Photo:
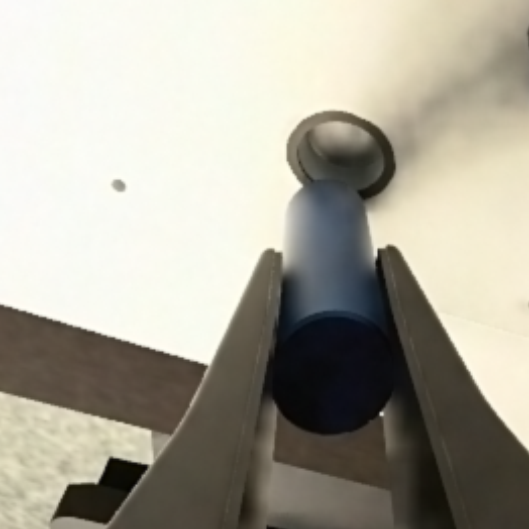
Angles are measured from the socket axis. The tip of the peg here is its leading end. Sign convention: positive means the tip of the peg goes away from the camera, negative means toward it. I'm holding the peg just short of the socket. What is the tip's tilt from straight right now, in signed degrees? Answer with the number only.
24
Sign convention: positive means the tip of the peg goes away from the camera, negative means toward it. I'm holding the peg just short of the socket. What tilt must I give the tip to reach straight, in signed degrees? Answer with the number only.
-24
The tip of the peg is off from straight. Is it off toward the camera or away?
away
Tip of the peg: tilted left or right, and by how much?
Left by 7°
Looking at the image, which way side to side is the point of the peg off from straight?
Left
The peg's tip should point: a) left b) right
b
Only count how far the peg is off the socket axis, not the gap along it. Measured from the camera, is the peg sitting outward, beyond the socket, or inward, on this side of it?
Outward
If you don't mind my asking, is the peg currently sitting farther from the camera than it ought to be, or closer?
farther
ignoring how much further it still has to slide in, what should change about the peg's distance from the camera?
make it closer
